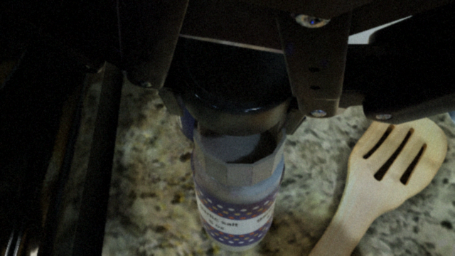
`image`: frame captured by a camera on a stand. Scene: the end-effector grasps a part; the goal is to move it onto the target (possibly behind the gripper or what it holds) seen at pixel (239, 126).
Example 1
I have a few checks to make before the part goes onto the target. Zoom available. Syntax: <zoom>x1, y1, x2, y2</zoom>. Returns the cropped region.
<zoom>130, 10, 330, 210</zoom>
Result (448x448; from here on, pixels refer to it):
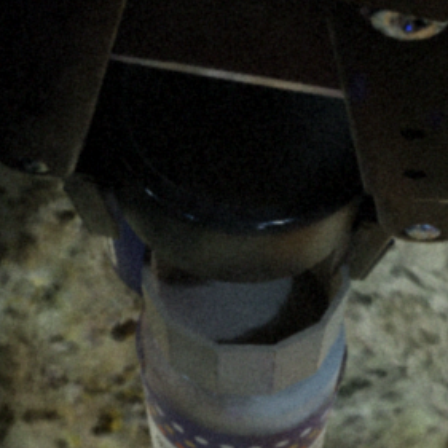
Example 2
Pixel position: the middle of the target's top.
(246, 261)
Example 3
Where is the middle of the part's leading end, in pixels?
(238, 171)
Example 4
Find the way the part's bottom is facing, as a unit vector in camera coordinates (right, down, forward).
[-0.03, 0.41, 0.91]
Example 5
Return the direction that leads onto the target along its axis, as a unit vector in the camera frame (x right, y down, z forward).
[0.01, 0.58, 0.82]
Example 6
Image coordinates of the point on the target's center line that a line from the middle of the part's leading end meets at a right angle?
(247, 214)
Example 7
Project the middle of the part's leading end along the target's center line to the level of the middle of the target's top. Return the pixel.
(237, 219)
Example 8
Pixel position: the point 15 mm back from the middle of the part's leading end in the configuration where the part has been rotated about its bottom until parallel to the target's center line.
(240, 108)
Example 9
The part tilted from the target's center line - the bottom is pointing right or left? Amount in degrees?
2° left
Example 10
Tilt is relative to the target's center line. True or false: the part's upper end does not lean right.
false
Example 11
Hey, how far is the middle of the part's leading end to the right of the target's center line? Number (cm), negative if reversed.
-0.18
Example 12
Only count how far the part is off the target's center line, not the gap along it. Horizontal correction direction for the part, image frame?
right
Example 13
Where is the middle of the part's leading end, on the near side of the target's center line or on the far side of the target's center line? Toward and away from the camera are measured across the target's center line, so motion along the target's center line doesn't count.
Far side
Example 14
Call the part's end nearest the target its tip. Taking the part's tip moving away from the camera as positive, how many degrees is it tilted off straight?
11°
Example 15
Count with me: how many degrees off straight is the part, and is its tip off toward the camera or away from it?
11 degrees, away from the camera.
